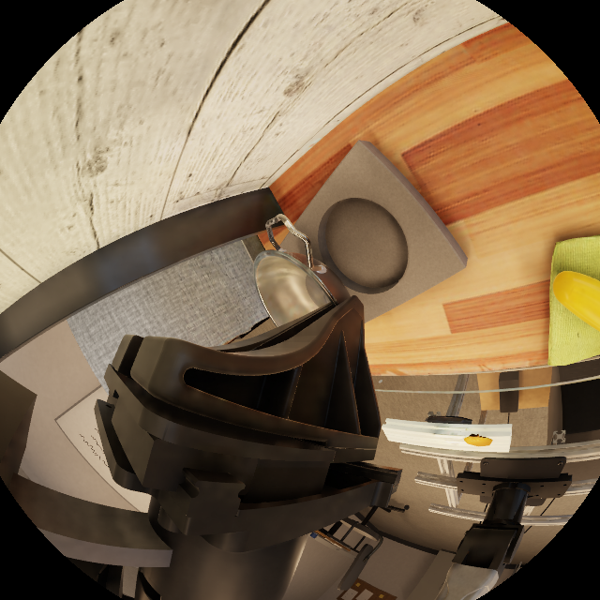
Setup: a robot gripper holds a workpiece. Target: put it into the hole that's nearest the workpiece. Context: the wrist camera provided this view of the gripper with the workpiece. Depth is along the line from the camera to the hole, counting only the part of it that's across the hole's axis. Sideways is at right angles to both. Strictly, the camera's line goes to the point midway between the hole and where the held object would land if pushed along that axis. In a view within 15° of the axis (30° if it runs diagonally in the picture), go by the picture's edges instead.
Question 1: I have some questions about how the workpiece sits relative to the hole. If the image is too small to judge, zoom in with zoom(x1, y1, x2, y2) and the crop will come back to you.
zoom(220, 160, 450, 390)
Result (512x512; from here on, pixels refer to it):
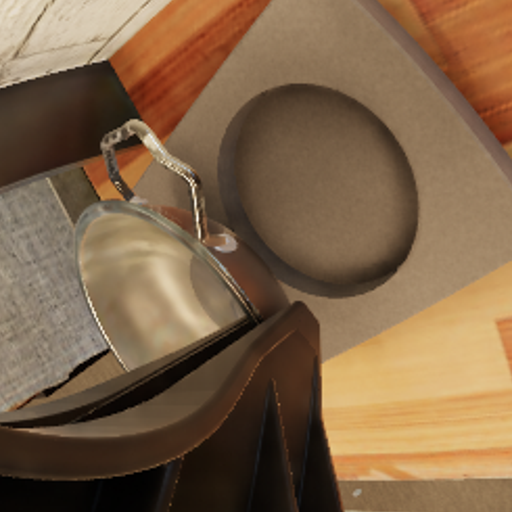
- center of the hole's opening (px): (309, 196)
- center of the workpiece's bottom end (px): (230, 295)
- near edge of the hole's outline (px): (391, 132)
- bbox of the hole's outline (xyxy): [217, 83, 418, 298]
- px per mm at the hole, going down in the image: 2.9
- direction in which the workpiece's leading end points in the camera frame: [0.71, -0.53, 0.47]
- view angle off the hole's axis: 33.9°
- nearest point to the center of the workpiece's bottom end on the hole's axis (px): (260, 230)
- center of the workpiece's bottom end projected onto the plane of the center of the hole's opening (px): (279, 256)
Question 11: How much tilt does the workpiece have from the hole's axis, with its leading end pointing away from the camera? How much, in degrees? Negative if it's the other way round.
-9.6
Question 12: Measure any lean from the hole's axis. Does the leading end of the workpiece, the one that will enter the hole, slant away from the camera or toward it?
toward
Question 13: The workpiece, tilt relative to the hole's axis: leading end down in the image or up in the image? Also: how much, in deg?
0.0°
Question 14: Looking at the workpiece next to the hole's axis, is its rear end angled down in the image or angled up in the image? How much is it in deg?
0.0°
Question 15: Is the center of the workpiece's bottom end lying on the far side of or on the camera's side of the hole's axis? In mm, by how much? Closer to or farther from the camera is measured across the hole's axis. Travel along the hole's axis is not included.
far side, 27.9 mm
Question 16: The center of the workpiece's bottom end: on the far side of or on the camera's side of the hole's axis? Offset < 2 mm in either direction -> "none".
far side
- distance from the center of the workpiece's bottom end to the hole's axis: 29.9 mm
